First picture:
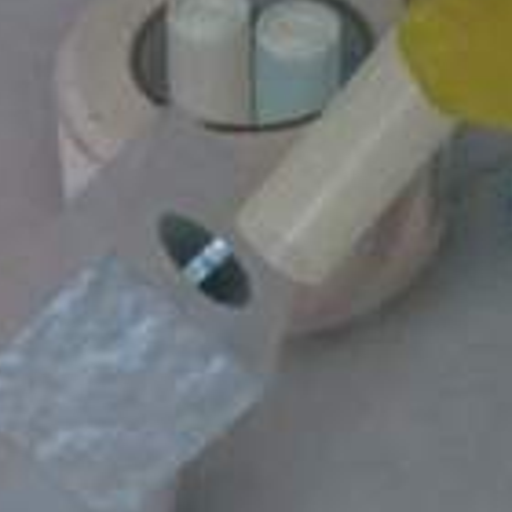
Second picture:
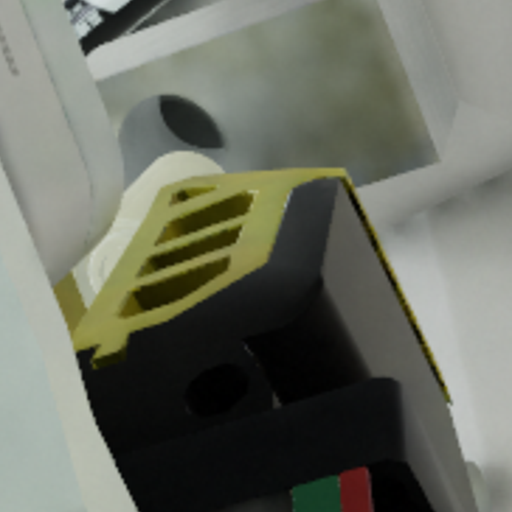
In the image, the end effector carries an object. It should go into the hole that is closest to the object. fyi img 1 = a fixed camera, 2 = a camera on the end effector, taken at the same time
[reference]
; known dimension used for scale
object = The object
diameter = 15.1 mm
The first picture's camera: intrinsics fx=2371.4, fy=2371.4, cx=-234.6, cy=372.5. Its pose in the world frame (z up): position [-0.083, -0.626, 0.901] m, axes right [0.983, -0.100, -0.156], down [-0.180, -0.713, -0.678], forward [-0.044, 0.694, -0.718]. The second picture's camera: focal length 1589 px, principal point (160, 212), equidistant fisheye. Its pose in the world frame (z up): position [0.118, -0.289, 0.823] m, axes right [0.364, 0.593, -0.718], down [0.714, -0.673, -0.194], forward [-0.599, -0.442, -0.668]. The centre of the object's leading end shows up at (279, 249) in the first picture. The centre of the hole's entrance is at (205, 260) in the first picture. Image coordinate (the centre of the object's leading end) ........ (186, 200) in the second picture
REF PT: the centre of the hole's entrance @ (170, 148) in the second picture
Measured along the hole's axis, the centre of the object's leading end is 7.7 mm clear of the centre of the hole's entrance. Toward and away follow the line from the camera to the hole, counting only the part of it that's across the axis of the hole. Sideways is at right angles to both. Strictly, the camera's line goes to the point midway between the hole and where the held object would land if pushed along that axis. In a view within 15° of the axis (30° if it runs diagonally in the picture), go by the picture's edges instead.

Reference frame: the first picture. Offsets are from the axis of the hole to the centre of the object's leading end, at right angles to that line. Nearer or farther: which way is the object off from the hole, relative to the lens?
Farther
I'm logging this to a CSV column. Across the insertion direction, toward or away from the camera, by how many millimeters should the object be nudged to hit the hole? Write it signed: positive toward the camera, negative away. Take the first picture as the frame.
3.4
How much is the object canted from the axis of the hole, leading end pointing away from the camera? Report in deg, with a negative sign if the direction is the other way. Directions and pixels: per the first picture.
-5
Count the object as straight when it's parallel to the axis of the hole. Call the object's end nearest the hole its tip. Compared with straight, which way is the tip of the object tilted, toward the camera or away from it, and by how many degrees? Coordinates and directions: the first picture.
Toward the camera, 5°
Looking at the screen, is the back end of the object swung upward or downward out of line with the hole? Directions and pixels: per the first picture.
upward
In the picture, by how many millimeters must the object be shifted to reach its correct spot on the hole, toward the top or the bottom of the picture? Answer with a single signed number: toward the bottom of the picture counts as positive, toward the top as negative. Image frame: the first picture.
-6.0 mm
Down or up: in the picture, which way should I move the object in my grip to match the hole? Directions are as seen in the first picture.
up
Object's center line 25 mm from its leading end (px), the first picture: (394, 112)
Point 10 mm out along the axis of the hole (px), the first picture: (253, 214)
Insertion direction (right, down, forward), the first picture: [-0.57, 0.61, 0.55]
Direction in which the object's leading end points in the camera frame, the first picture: [-0.52, 0.72, 0.46]
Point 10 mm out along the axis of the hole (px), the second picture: (153, 170)
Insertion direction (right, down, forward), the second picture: [0.26, -0.36, 0.90]
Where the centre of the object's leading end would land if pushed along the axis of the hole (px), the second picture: (198, 183)
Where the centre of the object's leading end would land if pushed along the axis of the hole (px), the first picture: (242, 284)
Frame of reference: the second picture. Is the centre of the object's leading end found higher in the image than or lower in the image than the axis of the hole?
Lower
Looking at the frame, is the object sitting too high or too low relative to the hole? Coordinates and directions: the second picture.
Too low
